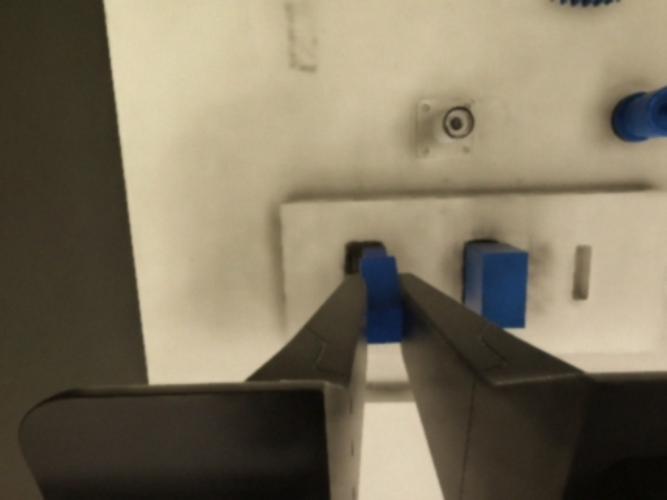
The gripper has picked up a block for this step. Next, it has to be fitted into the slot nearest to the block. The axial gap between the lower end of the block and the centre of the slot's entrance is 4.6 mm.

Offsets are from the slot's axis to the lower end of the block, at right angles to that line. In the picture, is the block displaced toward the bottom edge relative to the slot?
No

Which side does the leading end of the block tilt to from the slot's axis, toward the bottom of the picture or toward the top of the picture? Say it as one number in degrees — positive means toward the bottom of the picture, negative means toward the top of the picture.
-14

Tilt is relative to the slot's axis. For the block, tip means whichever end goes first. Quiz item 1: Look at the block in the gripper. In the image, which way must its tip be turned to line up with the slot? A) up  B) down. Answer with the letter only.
B

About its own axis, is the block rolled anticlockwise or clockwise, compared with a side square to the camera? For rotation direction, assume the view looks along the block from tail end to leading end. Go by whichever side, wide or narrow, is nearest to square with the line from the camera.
clockwise

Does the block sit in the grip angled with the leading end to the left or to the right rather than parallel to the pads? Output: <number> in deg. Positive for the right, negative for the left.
0
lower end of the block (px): (374, 275)
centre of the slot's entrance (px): (364, 280)
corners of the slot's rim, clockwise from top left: (351, 249), (376, 248), (377, 310), (353, 310)
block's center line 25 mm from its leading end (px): (383, 323)
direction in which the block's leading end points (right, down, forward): [0.01, -0.41, 0.91]
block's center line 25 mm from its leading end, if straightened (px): (382, 300)
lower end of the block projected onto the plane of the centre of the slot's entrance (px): (373, 271)
